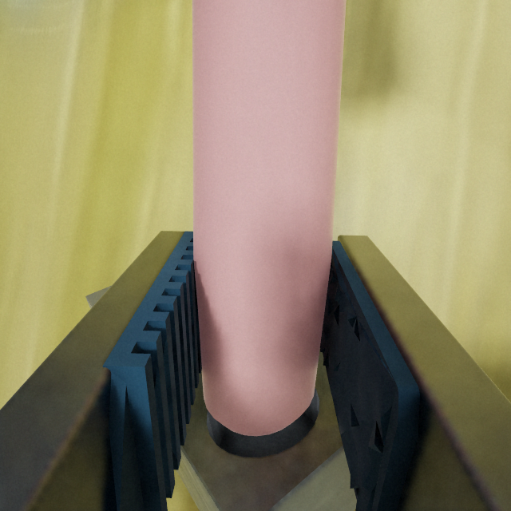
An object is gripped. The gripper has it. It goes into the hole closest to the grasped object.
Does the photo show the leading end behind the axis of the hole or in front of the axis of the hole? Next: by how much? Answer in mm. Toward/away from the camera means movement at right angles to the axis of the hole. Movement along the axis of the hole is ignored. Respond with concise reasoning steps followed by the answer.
Leading end at (259,398), hole at (262,406)
Gap along the axis ≈ 4.4 mm
Pushed straight in, it lands at (261,413)
Its miss has a component of 6.6 px toward the viewer
Scale that way ≈ 3.73 px/mm
Offset = 6.6 / 3.73 = 1.8 mm
=> In front, 1.8 mm
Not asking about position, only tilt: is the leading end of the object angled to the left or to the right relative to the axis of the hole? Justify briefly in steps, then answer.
Leading end at (259,398)
50 mm back along its center line: (261,165)
If it were straight, that would be at (223,169)
The difference has a component of 39.0 px to the right
At about 6.53 px/mm, that's 39.0 / 6.53 = 6.0 mm
Its back end leans asin(6.0 / 50) = 7° that way, so its leading end points to the left
=> Left
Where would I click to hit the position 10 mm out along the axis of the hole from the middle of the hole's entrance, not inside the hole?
(257,373)
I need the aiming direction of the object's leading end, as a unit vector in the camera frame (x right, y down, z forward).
[0.00, 0.89, 0.45]
